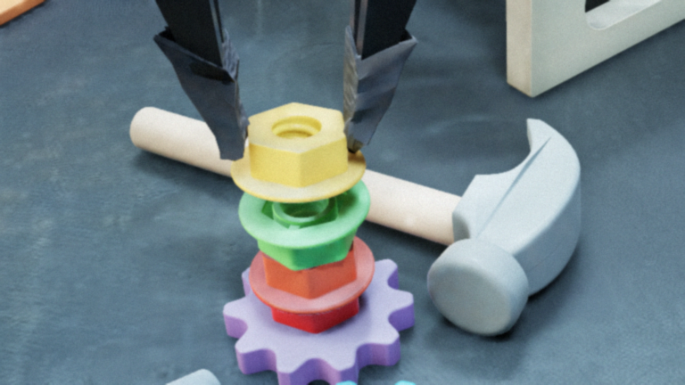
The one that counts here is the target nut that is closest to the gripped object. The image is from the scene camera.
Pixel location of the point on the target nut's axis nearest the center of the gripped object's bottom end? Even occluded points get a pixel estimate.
[299, 168]

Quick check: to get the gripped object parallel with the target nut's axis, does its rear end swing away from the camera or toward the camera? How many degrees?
Toward, 8°

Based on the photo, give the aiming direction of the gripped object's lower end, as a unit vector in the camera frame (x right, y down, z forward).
[0.03, 0.86, 0.51]

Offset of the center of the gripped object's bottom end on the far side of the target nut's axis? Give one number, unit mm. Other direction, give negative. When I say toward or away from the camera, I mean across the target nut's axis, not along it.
-0.3

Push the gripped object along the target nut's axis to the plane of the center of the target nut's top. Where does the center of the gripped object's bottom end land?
[302, 202]

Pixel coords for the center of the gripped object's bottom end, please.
[298, 169]

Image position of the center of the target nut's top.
[304, 201]

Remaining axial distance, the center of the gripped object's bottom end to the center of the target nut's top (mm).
10.8 mm

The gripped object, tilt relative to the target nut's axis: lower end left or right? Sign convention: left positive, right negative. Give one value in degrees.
4
